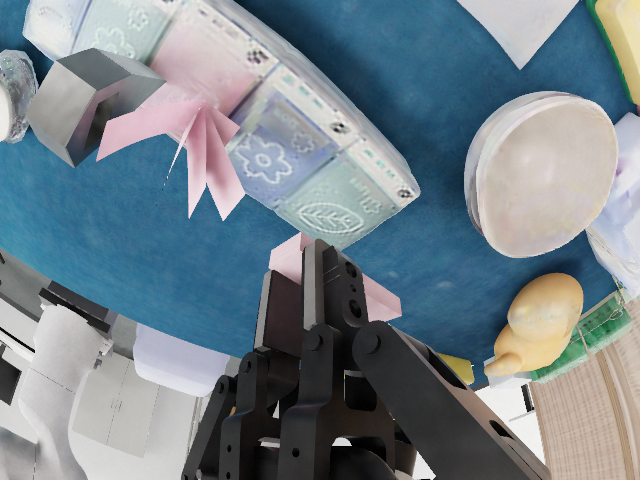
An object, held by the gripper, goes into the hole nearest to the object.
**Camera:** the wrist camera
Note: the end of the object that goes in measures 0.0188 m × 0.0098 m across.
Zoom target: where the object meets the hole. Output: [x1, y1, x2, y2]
[0, 0, 390, 390]
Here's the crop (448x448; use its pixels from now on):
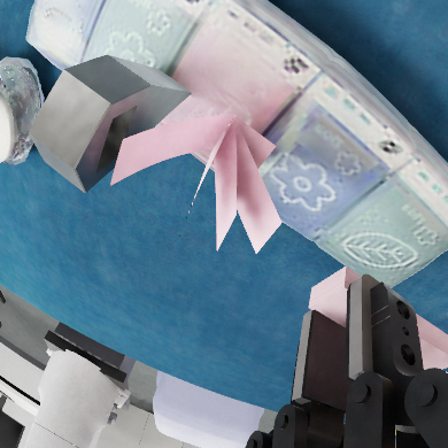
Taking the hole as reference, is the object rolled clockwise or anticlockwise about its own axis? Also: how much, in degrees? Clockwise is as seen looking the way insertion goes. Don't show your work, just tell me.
anticlockwise, 6°
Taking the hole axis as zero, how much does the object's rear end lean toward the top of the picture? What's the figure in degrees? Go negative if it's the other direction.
+1
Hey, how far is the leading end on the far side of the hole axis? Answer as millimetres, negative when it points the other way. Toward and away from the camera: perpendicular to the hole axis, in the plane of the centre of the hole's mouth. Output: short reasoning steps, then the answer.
Leading end at [326, 287], hole at [115, 139]
Gap along the axis ≈ 87.8 mm
Pushed straight in, it lands at [112, 140]
Its miss has a component of 1.7 px nearer to the camera
Scale that way ≈ 1.06 px/mm
Offset = 1.7 / 1.06 = 1.6 mm
Answer: -1.6
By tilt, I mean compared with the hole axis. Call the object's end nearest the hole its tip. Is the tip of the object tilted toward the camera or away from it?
toward
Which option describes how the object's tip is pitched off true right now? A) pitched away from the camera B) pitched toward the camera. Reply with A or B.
B
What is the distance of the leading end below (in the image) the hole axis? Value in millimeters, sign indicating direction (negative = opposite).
+0.7
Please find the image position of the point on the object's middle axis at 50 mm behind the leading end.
[413, 339]
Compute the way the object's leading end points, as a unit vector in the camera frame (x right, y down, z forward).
[-0.69, -0.48, -0.55]
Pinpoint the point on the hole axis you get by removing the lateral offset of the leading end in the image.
[326, 284]
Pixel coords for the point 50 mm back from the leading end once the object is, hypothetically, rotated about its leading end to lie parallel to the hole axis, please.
[417, 345]
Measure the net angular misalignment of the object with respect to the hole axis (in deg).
5°
